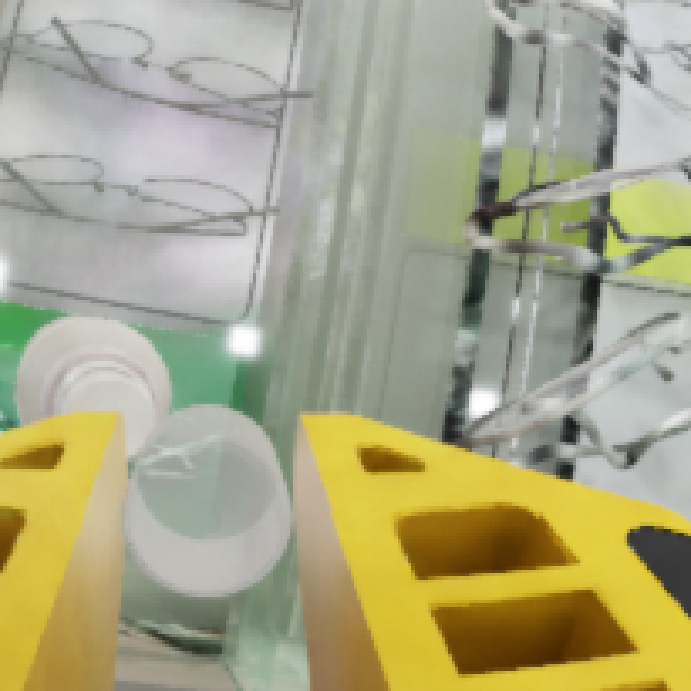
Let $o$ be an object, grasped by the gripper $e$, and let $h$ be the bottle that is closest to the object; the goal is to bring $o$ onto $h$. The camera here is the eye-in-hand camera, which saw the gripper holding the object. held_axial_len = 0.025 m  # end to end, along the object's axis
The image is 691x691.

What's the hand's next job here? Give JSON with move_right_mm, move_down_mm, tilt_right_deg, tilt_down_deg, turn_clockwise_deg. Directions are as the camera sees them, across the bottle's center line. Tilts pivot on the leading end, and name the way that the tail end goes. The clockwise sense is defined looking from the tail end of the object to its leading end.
{"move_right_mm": -9.6, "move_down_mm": -3.7, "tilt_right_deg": 9, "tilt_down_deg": -2, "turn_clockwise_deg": 0}
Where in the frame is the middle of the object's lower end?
(207, 473)
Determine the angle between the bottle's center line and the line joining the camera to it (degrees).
7°
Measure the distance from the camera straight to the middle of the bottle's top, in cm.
14.4 cm
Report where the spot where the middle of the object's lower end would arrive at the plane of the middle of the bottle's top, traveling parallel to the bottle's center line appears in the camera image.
(179, 446)
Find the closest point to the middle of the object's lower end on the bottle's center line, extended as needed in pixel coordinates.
(124, 442)
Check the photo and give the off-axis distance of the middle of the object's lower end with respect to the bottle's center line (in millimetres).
10.3 mm
